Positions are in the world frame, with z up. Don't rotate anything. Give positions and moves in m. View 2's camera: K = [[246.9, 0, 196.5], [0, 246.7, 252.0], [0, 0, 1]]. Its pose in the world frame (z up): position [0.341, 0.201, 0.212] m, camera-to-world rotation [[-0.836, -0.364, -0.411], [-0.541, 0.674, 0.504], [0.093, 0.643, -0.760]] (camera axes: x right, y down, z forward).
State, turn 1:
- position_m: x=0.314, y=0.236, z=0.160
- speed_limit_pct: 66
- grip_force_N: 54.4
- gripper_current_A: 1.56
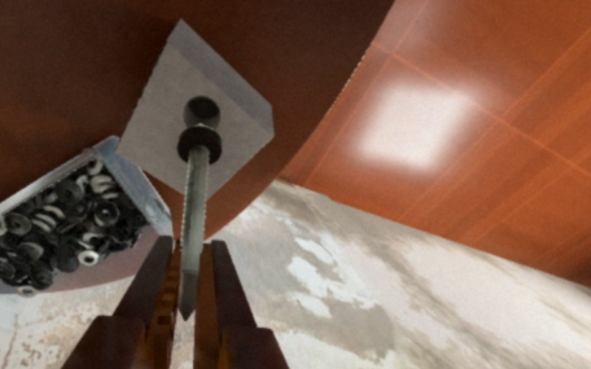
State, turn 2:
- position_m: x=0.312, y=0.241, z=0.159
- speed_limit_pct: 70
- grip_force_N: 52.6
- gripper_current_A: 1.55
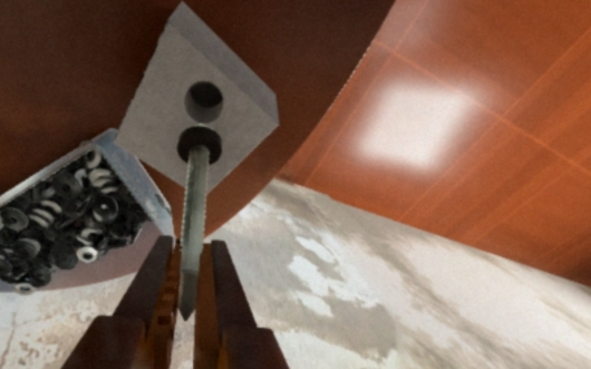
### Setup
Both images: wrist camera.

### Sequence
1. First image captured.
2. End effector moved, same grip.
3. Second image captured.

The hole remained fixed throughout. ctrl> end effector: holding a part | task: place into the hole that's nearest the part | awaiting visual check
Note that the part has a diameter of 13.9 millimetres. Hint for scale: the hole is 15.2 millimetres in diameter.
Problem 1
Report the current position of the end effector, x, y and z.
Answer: x=0.312, y=0.241, z=0.159
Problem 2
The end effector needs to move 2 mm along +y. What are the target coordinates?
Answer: x=0.312, y=0.243, z=0.159
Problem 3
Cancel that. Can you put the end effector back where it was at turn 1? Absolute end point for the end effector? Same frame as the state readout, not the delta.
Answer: x=0.314, y=0.236, z=0.160
